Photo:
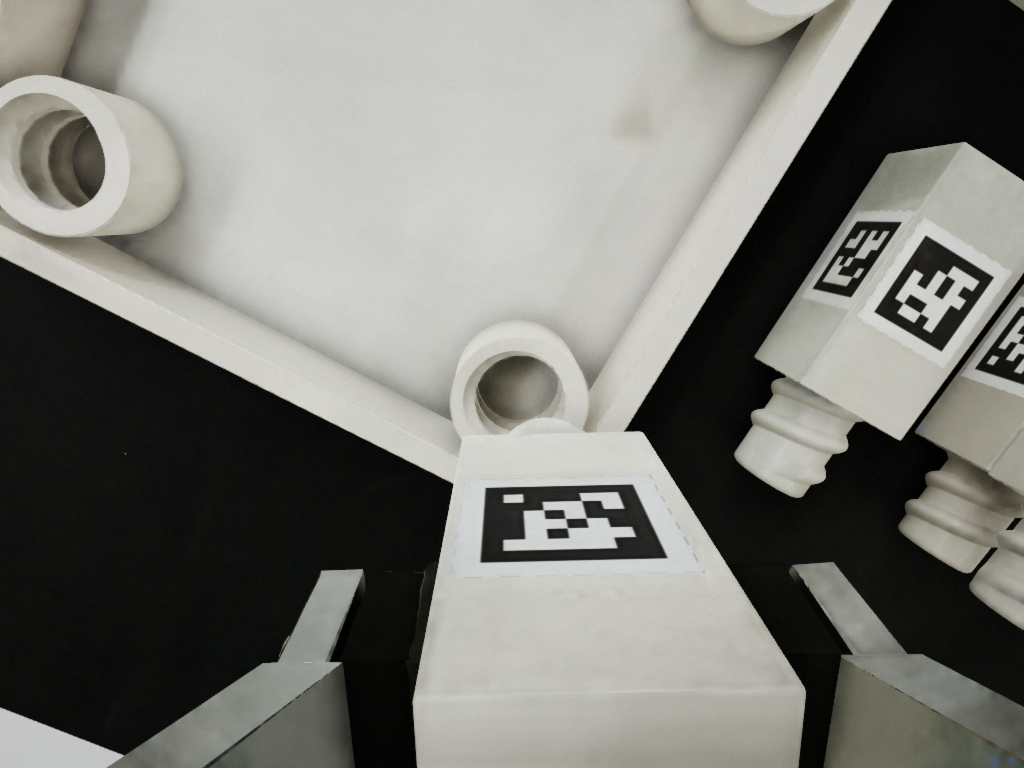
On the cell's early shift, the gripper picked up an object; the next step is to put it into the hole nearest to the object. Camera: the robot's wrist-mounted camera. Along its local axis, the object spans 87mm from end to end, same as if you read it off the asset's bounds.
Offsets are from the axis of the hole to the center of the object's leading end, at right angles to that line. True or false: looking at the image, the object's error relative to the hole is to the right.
True
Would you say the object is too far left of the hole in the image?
No
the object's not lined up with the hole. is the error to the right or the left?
to the right
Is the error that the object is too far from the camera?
Yes
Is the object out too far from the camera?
Yes
